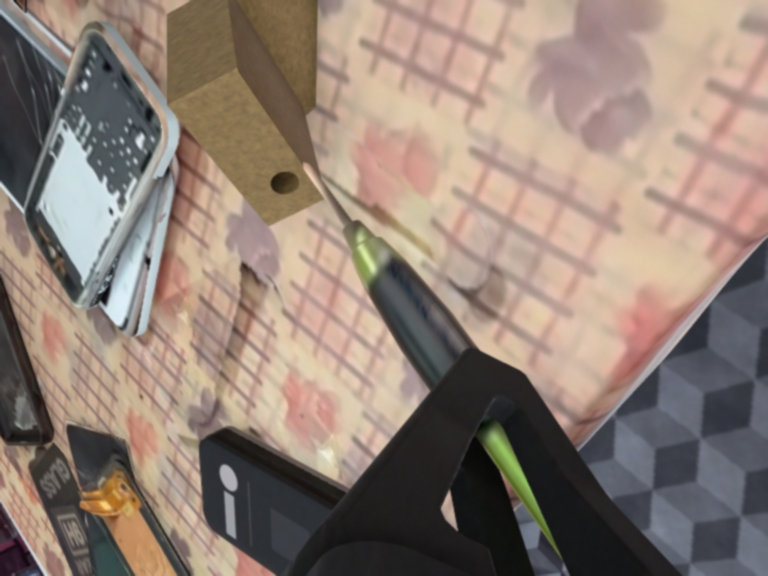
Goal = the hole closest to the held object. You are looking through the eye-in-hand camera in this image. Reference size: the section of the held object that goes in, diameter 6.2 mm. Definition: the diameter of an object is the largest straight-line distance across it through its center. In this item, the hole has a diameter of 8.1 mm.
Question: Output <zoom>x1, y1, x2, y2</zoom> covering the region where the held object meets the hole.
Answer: <zoom>220, 100, 370, 250</zoom>
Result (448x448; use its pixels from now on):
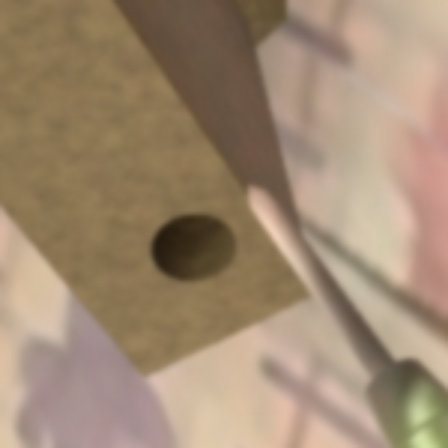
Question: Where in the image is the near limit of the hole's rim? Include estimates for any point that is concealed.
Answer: (186, 214)
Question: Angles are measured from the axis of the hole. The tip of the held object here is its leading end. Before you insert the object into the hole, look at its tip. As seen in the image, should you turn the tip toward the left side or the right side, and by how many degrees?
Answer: The right side, 18 degrees
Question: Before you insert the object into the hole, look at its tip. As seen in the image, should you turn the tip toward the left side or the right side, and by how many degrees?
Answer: The right side, 18 degrees
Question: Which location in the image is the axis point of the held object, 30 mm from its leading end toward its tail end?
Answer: (412, 409)
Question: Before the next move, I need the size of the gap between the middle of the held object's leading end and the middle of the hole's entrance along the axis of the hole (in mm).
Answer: 2 mm
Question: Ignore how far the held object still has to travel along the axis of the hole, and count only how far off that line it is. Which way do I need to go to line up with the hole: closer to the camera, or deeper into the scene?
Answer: Deeper into the scene.
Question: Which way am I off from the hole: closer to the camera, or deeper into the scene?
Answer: Closer to the camera.
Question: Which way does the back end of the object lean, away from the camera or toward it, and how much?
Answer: Away from the camera, 8 degrees.
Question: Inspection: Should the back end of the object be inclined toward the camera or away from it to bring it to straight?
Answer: The back end should be inclined 8° toward the camera.
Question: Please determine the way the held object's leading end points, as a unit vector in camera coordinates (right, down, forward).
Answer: [-0.51, -0.72, 0.47]
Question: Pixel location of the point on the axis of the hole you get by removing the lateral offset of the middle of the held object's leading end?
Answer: (196, 261)
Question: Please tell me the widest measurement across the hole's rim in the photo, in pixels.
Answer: 86 px
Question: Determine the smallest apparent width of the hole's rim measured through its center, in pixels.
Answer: 67 px
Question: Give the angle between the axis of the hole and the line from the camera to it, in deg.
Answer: 39 degrees
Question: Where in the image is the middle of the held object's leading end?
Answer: (250, 186)
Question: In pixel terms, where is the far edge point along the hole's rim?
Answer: (201, 280)
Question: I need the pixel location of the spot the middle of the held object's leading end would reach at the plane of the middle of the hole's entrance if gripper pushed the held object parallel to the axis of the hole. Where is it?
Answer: (247, 173)
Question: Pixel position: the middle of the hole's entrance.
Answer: (194, 248)
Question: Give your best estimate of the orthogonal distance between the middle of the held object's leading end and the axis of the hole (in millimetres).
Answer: 10 mm
